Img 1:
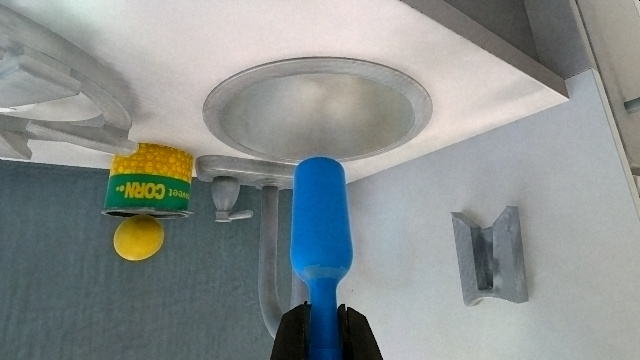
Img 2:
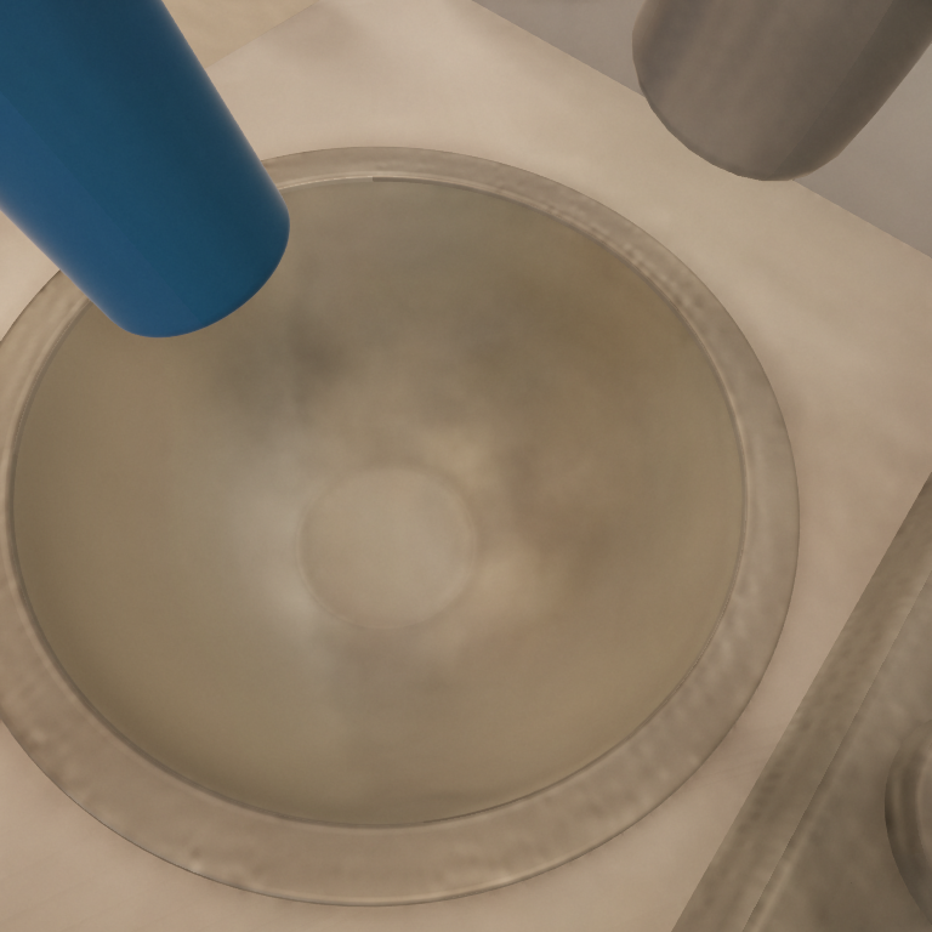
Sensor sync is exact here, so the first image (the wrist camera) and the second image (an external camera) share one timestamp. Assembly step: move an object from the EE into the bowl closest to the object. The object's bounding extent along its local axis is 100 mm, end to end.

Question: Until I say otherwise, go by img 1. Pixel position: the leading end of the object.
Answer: (319, 171)
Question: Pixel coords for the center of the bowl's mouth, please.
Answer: (318, 132)
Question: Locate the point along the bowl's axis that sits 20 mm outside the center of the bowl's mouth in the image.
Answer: (318, 157)
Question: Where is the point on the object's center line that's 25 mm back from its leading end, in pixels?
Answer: (320, 205)
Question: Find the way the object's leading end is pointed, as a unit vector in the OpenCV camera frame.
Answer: [-0.03, -0.81, 0.58]
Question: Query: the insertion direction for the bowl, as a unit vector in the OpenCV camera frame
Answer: [-0.02, -0.97, 0.24]
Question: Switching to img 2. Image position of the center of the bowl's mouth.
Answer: (392, 430)
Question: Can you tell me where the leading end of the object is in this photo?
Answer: (203, 265)
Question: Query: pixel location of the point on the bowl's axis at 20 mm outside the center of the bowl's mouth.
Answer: (392, 372)
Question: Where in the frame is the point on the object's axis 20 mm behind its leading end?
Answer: (118, 157)
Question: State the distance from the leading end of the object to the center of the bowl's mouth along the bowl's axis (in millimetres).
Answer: 39
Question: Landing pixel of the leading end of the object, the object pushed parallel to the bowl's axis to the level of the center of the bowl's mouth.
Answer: (247, 402)
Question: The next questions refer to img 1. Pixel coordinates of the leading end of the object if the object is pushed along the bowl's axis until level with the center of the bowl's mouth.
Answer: (317, 114)
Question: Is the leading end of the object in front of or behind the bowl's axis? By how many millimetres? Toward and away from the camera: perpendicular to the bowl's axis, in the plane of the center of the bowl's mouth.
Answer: 29 mm in front
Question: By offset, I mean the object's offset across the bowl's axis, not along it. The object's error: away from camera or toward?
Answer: Toward the camera.
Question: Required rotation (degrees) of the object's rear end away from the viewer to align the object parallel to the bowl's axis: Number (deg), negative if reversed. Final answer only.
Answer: +22
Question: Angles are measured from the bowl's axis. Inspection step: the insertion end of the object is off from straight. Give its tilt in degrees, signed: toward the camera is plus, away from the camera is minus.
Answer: -22°
